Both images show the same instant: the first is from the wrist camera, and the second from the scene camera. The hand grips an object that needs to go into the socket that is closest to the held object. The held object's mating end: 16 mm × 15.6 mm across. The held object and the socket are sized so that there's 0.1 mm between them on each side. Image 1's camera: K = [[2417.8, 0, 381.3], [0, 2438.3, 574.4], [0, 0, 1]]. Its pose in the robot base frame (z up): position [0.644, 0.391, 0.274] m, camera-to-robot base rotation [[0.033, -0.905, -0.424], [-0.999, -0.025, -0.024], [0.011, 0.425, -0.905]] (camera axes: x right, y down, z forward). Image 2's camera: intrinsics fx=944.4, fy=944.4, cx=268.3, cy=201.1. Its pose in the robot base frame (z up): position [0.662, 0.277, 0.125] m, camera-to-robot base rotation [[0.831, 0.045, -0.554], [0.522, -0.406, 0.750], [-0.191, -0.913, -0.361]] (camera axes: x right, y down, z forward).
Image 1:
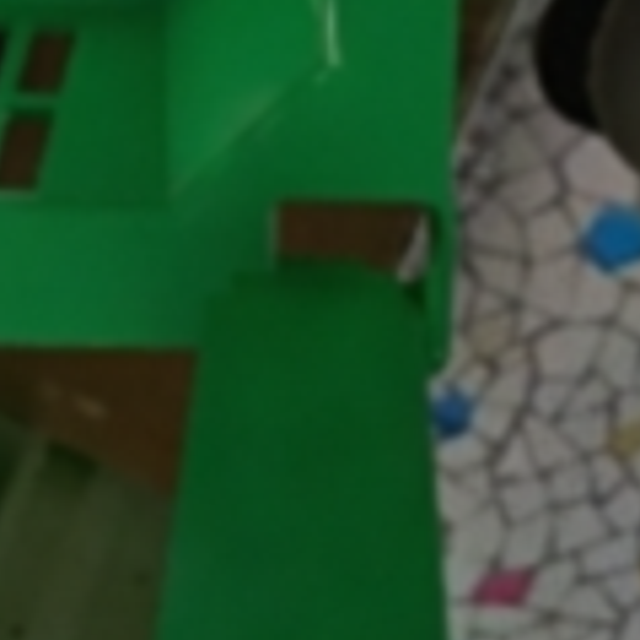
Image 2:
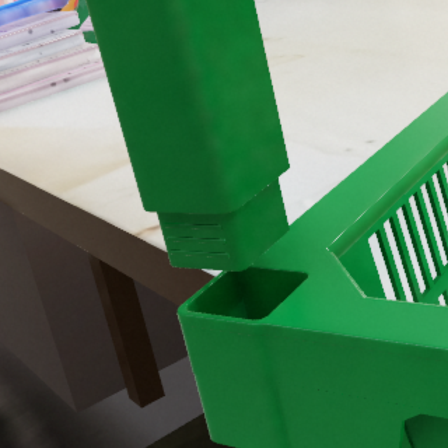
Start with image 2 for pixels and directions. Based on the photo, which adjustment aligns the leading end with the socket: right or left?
right

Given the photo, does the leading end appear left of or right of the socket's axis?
left

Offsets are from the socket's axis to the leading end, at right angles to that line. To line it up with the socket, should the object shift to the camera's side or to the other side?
the camera's side

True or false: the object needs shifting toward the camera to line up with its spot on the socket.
True

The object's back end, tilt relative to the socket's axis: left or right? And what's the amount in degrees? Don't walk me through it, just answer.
0.9° left

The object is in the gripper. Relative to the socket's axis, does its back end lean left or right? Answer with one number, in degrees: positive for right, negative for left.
-0.9
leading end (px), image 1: (317, 350)
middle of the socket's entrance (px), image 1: (353, 283)
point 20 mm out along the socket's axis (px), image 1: (353, 356)
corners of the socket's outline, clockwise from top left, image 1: (269, 198), (442, 203), (435, 366), (267, 362)
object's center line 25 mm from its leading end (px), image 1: (314, 457)
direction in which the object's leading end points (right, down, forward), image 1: [-0.01, -0.44, 0.90]
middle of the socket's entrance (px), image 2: (247, 292)
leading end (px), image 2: (229, 248)
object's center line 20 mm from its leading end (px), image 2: (202, 140)
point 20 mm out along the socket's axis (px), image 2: (223, 183)
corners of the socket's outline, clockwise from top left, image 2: (182, 310), (235, 266), (312, 274), (262, 321)
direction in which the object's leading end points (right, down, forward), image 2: [0.21, 0.91, 0.35]
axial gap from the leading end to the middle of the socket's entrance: 6.1 mm
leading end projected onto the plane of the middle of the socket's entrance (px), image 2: (236, 280)
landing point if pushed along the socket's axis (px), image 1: (318, 328)

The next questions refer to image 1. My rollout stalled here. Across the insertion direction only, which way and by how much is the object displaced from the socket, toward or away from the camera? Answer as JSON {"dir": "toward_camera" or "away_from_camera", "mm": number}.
{"dir": "away_from_camera", "mm": 4.5}

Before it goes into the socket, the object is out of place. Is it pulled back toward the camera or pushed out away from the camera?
Pushed out

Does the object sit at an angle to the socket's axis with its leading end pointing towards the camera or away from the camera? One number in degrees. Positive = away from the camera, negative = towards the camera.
-1.0

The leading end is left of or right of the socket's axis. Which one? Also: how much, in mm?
3.3 mm left
